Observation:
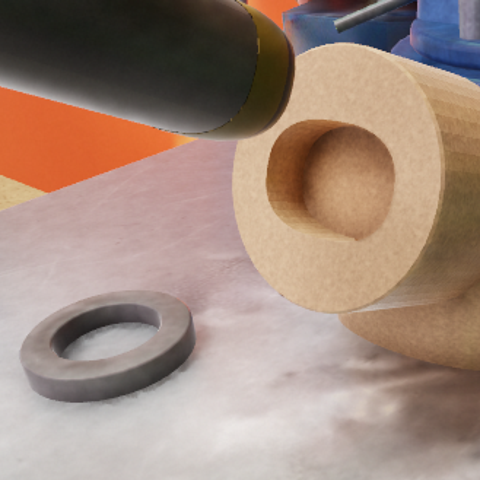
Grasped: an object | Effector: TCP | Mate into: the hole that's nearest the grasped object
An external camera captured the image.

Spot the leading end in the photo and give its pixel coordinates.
(233, 79)
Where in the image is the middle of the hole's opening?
(326, 180)
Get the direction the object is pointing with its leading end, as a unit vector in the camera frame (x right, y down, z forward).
[0.58, 0.04, 0.81]
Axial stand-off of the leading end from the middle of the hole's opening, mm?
31.0 mm
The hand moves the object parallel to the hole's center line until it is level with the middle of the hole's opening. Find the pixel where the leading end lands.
(348, 104)
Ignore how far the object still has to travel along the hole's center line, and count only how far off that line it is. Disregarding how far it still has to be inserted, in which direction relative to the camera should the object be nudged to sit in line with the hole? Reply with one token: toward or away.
away
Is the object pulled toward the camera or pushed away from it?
pulled
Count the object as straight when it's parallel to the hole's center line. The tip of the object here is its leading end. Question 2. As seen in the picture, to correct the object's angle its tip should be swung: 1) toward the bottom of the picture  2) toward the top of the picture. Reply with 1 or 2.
2
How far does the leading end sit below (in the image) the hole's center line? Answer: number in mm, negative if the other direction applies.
-14.8
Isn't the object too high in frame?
Yes
